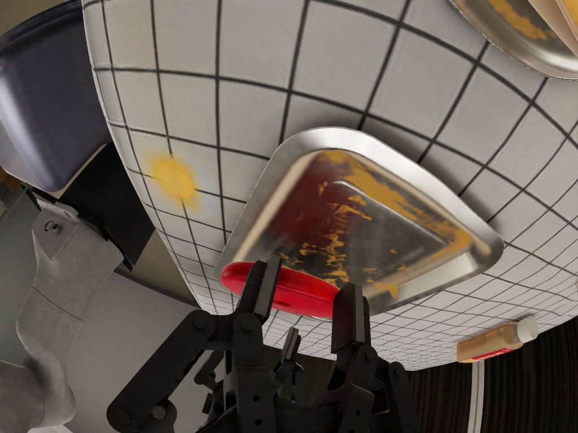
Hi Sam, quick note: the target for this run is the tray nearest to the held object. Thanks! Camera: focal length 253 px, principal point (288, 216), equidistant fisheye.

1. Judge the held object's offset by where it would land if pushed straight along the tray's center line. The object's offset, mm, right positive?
-35.1 mm

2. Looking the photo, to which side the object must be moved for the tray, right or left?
Right

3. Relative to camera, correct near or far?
Far

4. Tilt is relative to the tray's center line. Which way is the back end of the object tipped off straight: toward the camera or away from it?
The back end is tipped away from the camera.
